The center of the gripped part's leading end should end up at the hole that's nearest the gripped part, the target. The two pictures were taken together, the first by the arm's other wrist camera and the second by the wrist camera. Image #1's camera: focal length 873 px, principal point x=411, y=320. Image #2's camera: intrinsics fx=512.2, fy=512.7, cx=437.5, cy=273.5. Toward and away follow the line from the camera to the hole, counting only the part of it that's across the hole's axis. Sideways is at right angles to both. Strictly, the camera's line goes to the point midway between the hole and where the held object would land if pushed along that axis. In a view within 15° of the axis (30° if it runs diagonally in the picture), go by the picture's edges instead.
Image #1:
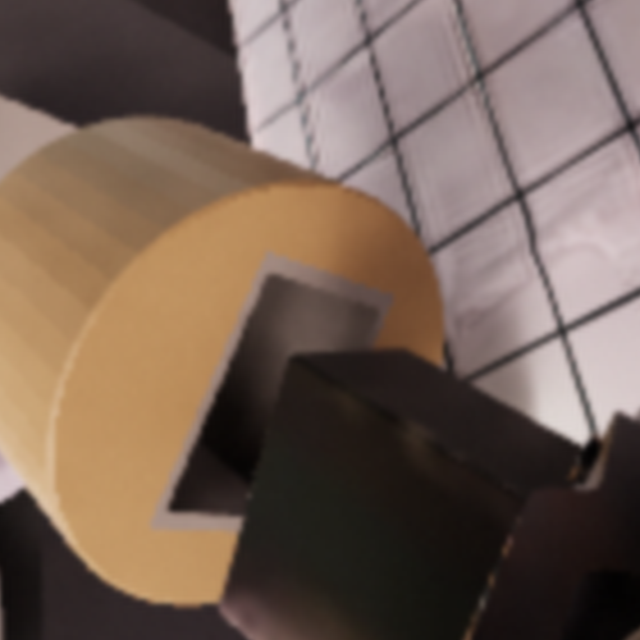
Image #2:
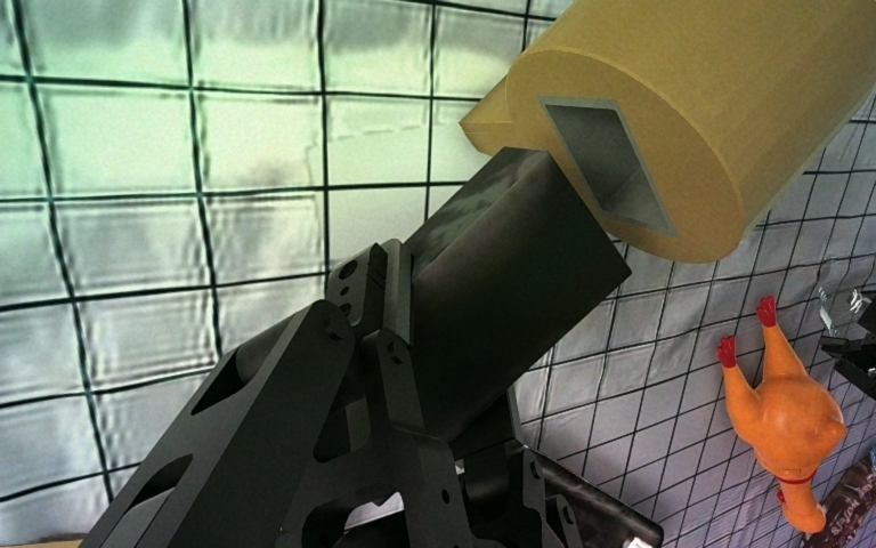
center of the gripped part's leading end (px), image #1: x=313, y=472
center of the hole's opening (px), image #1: x=279, y=404
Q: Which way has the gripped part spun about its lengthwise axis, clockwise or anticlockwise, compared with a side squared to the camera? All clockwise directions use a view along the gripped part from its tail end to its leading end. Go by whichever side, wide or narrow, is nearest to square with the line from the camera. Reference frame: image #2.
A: clockwise
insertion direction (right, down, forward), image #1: [-0.65, -0.35, 0.67]
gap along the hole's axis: 21.2 mm
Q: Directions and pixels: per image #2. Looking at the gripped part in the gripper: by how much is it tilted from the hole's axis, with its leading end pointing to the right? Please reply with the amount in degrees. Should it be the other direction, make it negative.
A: 3
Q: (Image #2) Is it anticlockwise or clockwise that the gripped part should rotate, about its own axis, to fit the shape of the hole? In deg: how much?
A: clockwise, 11 deg
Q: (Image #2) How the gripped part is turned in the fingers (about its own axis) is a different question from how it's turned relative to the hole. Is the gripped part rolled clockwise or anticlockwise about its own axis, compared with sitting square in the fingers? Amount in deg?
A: anticlockwise, 11 deg
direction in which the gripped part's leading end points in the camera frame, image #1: [-0.72, -0.36, 0.59]
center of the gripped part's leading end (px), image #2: x=569, y=206
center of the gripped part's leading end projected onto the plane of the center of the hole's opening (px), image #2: x=614, y=159
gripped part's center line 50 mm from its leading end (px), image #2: x=450, y=318
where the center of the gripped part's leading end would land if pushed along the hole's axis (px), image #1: x=250, y=422
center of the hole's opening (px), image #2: x=607, y=167
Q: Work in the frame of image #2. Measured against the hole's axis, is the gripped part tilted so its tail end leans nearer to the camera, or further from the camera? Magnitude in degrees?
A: further, 5 deg
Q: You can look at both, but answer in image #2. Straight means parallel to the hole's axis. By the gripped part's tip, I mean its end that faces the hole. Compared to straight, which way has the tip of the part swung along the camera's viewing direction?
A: Toward the camera
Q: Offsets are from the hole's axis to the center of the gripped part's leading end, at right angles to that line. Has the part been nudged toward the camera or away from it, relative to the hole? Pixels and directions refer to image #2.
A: Toward it
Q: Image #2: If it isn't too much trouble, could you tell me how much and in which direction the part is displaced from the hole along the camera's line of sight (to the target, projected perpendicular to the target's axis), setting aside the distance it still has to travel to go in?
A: 6.9 mm toward the camera
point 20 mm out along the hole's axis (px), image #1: x=339, y=449
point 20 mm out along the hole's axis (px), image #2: x=566, y=210
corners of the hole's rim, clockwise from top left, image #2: x=543, y=103, x=615, y=109, x=670, y=230, x=601, y=209
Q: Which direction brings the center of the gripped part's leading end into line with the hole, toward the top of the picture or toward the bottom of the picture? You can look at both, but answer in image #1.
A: up
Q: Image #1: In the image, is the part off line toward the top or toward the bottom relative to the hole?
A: Toward the bottom
